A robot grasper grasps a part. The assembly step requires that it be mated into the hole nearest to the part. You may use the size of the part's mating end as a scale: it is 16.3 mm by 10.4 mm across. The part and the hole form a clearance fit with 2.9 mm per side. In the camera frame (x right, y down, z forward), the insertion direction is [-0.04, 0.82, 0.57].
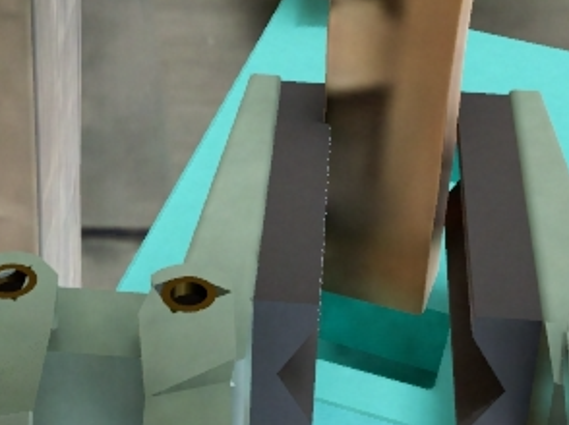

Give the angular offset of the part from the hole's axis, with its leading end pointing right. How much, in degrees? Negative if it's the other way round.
1
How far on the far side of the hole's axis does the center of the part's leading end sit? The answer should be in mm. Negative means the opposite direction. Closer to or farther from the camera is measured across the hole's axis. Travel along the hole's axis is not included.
2.7
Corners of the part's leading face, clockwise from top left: (339, 246), (439, 274), (421, 321), (318, 291)
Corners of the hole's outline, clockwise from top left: (320, 277), (455, 314), (432, 391), (289, 351)
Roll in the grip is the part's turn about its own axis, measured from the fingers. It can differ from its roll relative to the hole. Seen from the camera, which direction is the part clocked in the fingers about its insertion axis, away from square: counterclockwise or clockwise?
clockwise
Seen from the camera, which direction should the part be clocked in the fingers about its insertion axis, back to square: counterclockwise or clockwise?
counterclockwise
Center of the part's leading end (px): (379, 282)
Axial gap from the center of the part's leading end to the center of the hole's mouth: 7.9 mm
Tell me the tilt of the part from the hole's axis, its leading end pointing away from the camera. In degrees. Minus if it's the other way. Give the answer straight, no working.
0
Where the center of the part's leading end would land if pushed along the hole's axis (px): (374, 318)
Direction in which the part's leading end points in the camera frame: [-0.01, 0.82, 0.57]
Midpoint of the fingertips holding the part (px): (389, 156)
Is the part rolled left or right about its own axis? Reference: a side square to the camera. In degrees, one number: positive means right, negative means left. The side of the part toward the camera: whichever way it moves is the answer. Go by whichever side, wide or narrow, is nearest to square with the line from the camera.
-13
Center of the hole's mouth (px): (374, 332)
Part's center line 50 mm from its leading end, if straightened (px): (412, 14)
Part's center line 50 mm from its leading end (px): (404, 13)
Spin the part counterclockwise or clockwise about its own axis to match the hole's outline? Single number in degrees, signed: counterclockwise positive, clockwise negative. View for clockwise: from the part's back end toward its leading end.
2
